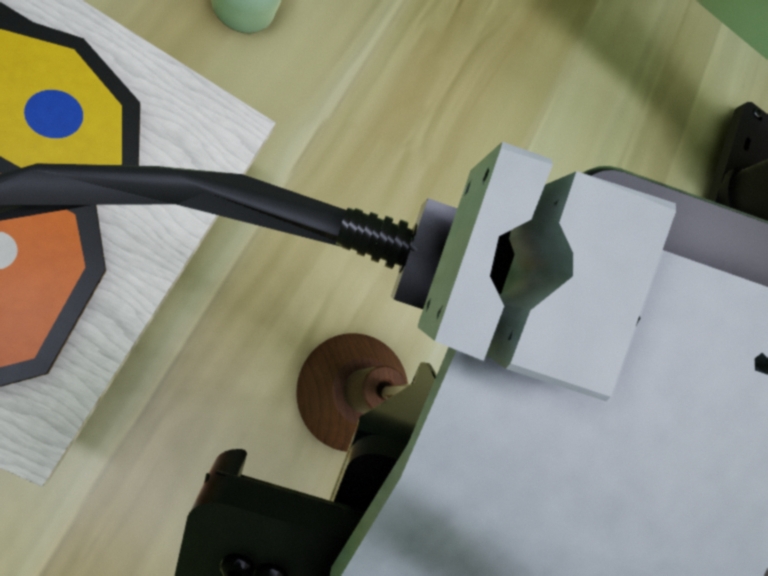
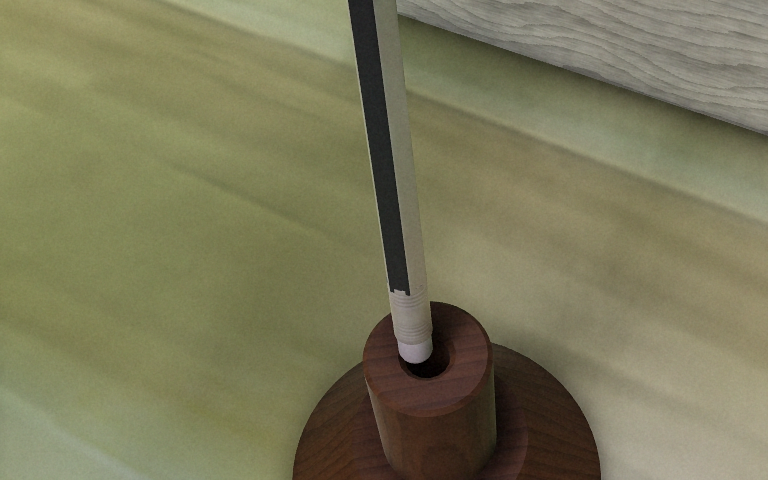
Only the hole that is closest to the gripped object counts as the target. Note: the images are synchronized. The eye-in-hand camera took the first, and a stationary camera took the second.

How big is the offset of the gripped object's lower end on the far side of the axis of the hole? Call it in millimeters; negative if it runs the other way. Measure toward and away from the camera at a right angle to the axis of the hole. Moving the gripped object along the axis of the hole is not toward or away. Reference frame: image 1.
0
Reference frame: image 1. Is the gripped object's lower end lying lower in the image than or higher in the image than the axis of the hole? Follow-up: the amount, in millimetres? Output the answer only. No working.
lower, 2 mm
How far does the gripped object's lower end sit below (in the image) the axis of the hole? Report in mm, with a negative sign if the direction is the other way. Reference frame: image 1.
2
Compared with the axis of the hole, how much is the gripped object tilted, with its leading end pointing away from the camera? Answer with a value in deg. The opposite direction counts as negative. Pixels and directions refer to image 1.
13
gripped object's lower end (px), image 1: (387, 392)
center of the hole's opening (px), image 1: (385, 389)
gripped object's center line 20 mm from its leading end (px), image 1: (392, 392)
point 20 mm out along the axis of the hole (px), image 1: (398, 388)
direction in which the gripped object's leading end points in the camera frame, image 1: [-0.12, 0.18, 0.98]
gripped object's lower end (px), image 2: (416, 353)
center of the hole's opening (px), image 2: (426, 354)
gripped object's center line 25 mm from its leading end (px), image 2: (404, 261)
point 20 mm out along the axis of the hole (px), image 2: (419, 302)
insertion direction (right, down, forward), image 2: [0.10, 0.57, 0.82]
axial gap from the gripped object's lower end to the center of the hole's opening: 2 mm
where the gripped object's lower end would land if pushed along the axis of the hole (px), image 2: (416, 356)
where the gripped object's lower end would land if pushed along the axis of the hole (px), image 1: (386, 392)
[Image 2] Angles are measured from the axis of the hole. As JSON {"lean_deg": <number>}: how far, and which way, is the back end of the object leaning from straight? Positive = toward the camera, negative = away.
{"lean_deg": -13}
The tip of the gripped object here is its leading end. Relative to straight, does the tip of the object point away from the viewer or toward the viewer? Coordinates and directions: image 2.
toward
